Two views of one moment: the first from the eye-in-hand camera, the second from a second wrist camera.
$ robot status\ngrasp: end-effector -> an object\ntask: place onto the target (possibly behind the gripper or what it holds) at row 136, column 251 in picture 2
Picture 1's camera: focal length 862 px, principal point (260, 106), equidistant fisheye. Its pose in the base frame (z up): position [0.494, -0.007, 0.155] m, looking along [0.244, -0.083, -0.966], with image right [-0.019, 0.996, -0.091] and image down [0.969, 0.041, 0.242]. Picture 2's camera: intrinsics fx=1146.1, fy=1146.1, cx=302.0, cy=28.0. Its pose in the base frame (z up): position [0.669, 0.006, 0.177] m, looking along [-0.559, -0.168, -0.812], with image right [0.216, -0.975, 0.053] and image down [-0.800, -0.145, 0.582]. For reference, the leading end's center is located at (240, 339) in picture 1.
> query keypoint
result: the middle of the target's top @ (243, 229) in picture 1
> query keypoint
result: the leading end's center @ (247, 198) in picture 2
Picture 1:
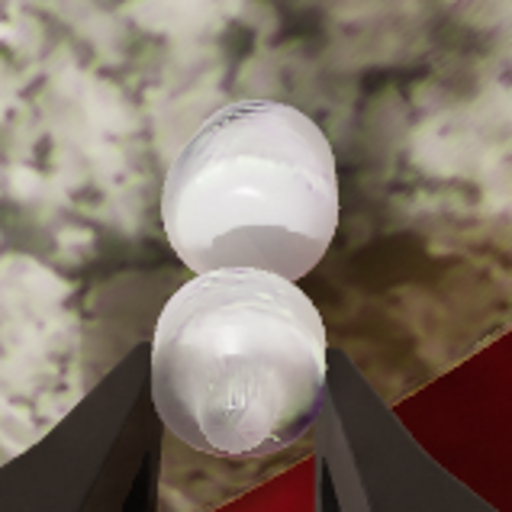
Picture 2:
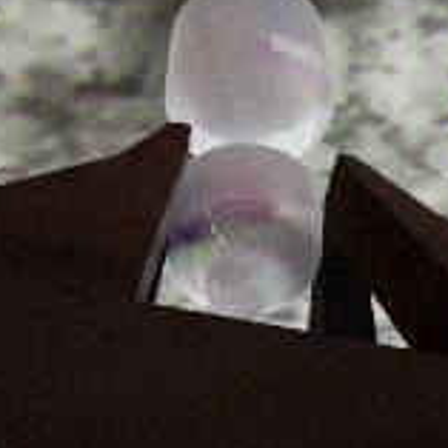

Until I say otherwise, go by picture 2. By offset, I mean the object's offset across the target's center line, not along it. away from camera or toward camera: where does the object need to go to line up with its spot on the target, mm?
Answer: away from camera, 7 mm
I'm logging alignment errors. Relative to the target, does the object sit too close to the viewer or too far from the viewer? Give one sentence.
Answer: It sits too close to the viewer.
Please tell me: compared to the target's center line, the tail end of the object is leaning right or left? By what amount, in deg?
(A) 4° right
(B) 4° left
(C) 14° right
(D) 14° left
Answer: B
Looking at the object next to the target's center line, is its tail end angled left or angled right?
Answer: left
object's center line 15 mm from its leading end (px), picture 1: (236, 400)
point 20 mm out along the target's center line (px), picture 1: (226, 284)
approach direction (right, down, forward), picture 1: [0.09, -0.24, 0.97]
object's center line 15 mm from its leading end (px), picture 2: (240, 273)
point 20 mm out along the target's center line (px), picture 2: (253, 221)
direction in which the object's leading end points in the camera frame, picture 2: [0.02, -0.57, 0.82]
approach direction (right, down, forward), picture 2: [-0.05, -0.58, 0.81]
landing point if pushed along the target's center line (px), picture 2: (245, 102)
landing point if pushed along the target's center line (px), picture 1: (256, 270)
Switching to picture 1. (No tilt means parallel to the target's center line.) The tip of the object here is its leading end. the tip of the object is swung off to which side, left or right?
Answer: left
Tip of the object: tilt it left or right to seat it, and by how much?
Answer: Right by 5°
